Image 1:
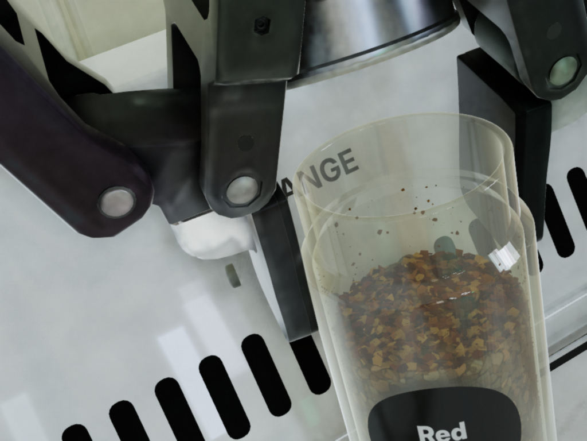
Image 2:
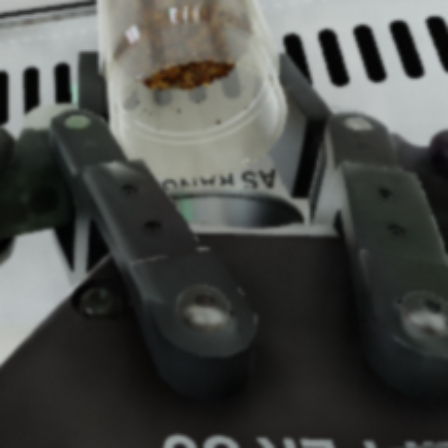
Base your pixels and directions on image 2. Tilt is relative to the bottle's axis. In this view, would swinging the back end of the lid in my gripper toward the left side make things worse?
Yes

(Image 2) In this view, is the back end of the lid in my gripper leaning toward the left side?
Yes

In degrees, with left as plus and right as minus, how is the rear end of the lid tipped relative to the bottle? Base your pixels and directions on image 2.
+3°

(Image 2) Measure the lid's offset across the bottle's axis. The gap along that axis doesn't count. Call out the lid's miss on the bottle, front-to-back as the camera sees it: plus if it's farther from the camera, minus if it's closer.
+20 mm

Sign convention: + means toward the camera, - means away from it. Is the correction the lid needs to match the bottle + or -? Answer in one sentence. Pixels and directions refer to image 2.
The correction is +.

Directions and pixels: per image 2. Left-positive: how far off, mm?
4 mm

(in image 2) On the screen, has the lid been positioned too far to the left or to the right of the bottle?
It has been positioned too far to the left.

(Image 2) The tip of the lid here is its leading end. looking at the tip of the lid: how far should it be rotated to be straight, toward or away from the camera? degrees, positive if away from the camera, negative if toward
+13°

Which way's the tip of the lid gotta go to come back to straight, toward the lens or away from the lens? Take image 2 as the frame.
Away
